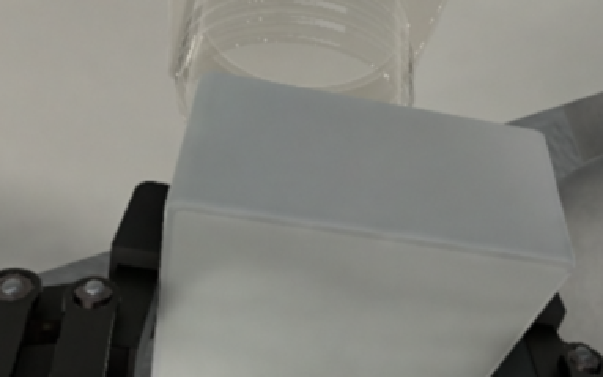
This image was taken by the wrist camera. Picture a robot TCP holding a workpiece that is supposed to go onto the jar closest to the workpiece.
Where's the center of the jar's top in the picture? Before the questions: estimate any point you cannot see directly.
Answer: [293, 114]
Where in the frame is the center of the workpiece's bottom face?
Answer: [342, 210]
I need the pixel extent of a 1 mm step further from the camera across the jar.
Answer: 2.9
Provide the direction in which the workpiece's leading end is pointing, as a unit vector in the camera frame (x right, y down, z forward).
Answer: [0.00, -0.69, 0.72]
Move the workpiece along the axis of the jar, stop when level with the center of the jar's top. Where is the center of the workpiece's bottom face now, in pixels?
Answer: [346, 126]
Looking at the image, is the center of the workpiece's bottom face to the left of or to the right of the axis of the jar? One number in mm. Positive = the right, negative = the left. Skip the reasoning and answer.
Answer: 10.7
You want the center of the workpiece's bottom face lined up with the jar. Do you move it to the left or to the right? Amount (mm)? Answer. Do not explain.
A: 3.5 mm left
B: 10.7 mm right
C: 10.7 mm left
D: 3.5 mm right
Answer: C
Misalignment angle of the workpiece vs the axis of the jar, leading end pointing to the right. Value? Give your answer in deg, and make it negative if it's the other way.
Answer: 0
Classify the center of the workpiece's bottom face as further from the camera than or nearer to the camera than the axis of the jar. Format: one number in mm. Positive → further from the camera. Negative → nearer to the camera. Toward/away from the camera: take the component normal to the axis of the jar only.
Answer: 2.7
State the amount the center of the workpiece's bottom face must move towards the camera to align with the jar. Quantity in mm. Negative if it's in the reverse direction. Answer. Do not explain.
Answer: 2.7
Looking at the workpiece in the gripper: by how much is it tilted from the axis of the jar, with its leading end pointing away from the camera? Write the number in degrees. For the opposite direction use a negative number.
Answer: 11
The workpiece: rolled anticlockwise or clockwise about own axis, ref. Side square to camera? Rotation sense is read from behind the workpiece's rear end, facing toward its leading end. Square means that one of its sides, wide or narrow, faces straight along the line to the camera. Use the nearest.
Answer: Clockwise
